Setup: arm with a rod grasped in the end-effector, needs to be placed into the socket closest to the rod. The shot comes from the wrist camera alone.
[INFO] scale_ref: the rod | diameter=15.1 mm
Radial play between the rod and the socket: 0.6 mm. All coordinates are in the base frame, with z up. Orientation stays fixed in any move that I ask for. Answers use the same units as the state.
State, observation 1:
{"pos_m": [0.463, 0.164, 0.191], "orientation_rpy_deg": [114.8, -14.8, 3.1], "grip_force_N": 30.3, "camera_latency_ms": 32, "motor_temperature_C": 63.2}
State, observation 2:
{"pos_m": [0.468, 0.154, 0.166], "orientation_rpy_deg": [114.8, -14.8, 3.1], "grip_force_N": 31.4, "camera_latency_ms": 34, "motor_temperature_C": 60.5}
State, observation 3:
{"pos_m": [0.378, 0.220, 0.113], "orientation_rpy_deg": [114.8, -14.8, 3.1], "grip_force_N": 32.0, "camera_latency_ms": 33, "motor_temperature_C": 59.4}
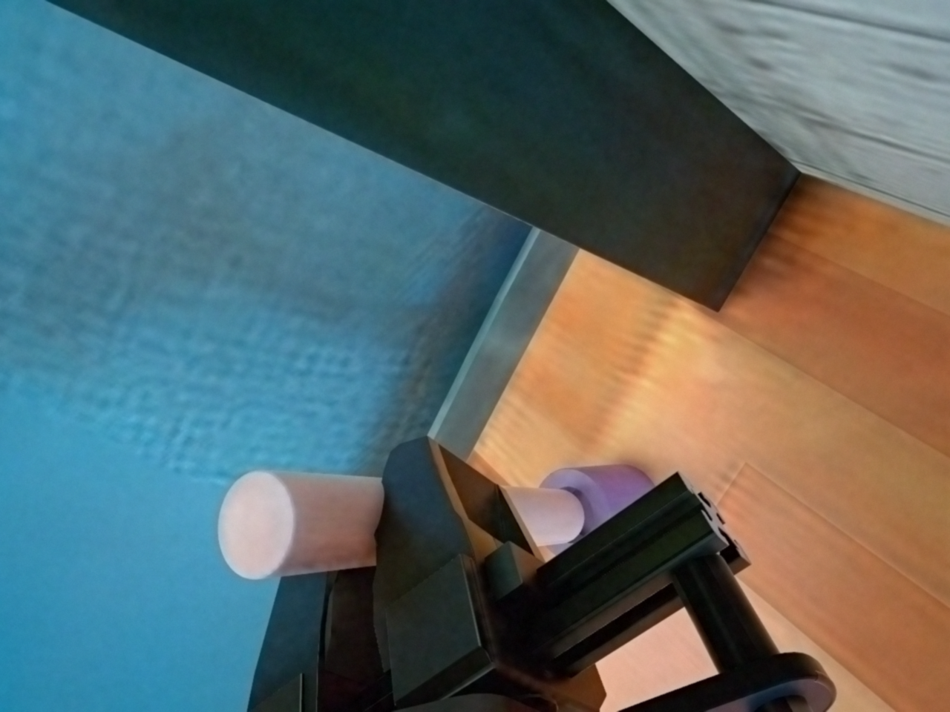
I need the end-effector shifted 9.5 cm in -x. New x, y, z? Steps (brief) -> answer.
Now at [0.378, 0.220, 0.113]
Move by [-0.095, 0.000, 0.000]
x: 0.378 - 0.095 = 0.283
y: 0.220 + 0.000 = 0.220
z: 0.113 + 0.000 = 0.113
=> [0.283, 0.220, 0.113]
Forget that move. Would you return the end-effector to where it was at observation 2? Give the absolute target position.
[0.468, 0.154, 0.166]
